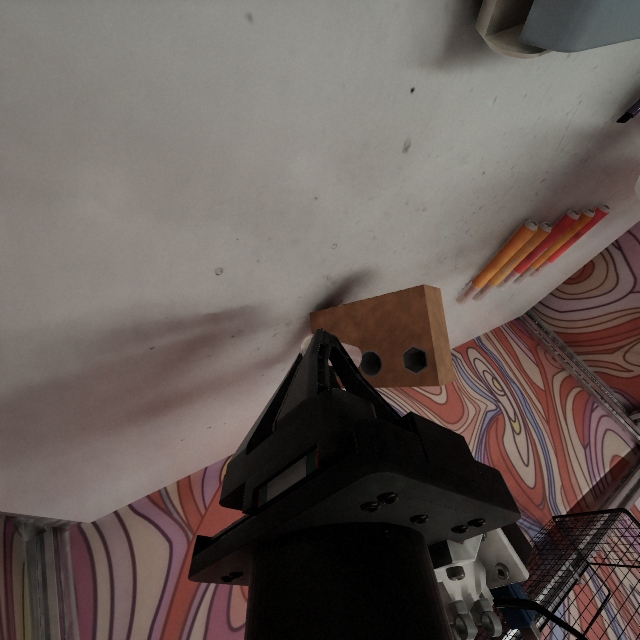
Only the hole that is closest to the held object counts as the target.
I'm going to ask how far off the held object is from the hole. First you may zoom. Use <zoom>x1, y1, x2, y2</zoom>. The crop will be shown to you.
<zoom>320, 300, 420, 400</zoom>
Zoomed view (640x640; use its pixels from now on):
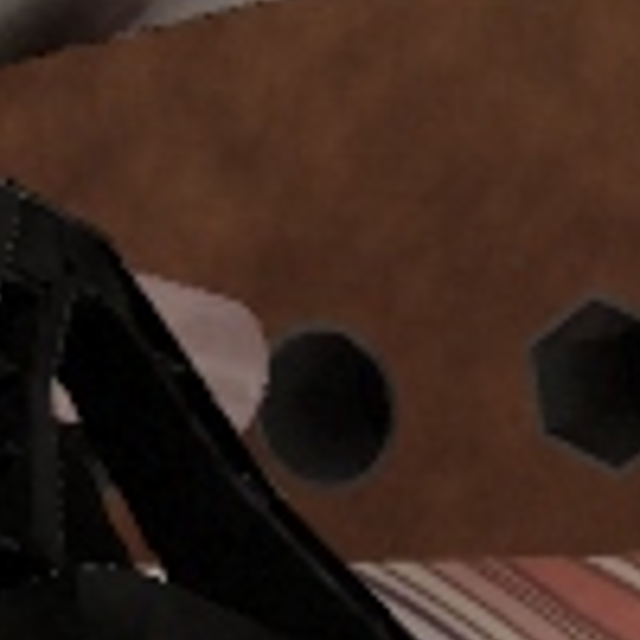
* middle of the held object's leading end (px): (208, 373)
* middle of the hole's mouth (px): (322, 407)
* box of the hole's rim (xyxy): [258, 330, 389, 484]
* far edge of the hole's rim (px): (259, 415)
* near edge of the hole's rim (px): (388, 398)
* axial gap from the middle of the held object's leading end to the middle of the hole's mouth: 31.0 mm
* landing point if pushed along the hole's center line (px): (371, 352)

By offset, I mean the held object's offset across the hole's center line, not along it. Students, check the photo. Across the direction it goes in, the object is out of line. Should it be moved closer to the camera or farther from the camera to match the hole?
Farther

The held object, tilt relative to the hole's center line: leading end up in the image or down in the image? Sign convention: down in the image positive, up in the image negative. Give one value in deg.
15

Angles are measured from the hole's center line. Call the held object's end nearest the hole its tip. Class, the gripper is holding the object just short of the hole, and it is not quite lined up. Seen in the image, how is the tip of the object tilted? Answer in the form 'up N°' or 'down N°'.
down 15°
